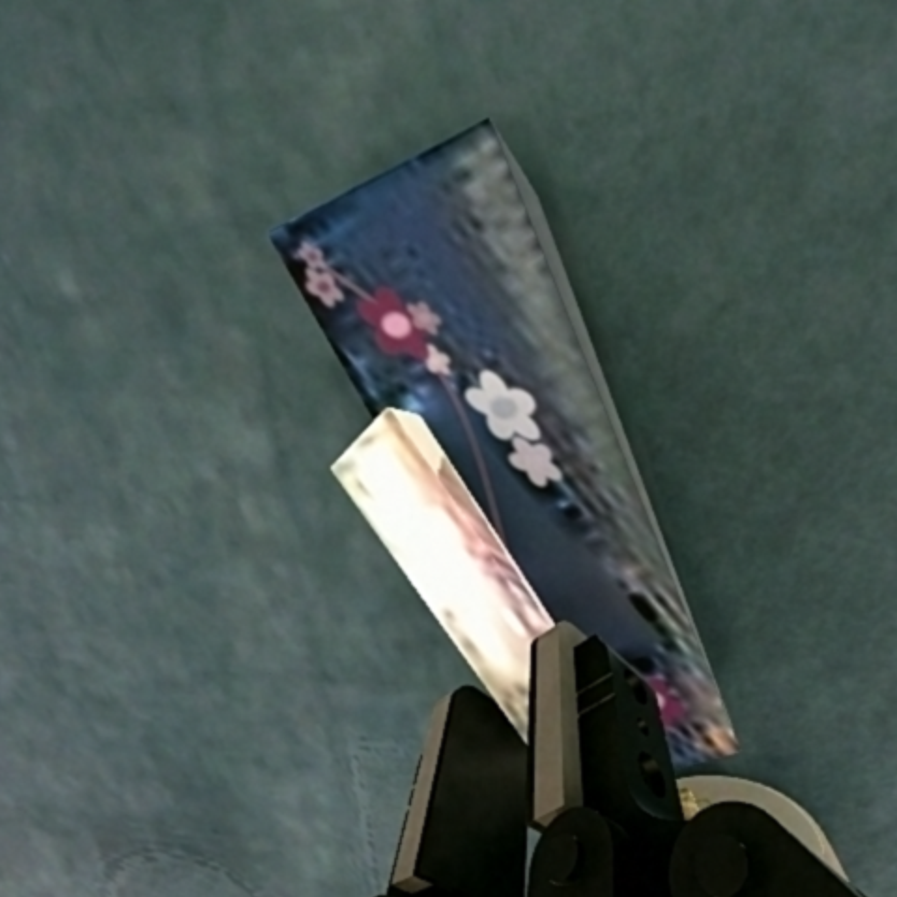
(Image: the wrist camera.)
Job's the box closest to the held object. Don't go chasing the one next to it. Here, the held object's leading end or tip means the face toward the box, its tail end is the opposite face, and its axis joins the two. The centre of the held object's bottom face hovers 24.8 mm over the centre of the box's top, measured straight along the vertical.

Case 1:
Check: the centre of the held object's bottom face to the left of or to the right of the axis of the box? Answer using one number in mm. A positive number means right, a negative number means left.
-6.8
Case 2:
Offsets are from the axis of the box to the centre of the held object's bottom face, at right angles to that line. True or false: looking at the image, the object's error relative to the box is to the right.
False
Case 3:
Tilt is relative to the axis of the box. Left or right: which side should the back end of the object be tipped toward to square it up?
Right
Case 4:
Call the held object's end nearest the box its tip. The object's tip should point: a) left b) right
a
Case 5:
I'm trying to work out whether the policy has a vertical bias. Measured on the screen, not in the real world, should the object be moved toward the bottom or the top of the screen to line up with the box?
Top
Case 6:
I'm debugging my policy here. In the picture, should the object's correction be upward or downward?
Upward
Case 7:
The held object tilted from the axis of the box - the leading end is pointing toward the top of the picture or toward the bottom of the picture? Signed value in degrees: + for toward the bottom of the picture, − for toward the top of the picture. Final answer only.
5
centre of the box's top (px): [532, 523]
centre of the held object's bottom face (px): [485, 591]
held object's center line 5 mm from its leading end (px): [474, 597]
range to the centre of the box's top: 12.9 cm
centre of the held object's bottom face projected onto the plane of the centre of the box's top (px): [507, 558]
